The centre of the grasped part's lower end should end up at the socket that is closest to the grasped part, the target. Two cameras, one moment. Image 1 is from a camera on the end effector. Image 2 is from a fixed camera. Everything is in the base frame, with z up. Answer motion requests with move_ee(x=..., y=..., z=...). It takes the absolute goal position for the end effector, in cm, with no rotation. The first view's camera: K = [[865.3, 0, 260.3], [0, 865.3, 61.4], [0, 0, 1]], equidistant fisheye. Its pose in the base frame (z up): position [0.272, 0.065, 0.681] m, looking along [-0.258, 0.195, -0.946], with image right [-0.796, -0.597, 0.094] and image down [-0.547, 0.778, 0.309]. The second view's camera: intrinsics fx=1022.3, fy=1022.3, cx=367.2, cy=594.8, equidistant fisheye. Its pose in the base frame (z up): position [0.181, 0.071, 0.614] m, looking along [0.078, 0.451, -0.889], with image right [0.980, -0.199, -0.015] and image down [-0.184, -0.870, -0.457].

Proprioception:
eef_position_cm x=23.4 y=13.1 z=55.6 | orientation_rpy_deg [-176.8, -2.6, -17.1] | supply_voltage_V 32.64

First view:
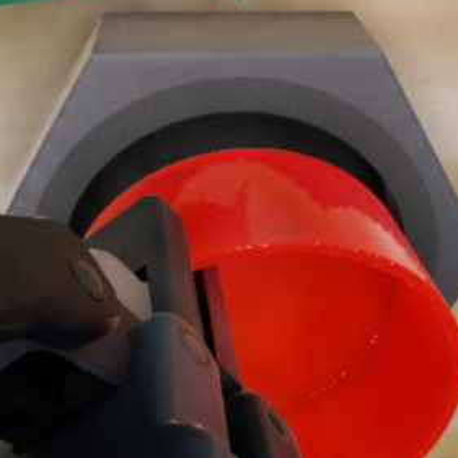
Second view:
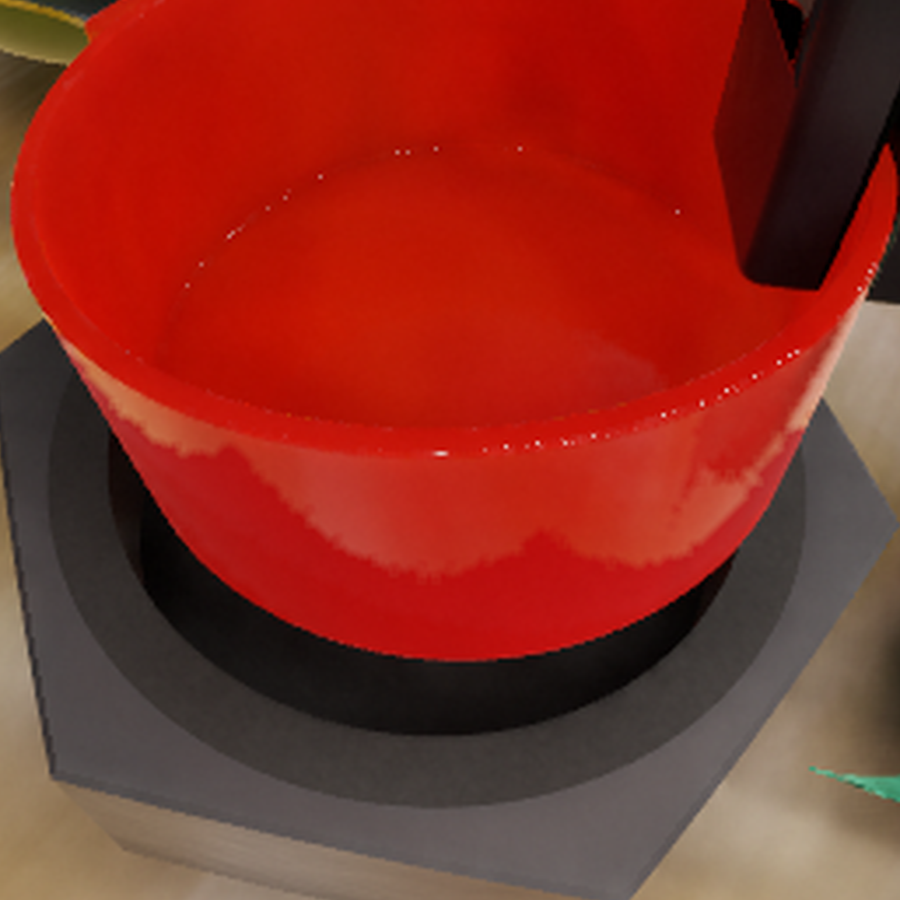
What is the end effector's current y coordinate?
13.1
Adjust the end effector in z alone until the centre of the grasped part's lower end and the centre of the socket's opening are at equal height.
move_ee(x=23.4, y=13.1, z=54.2)
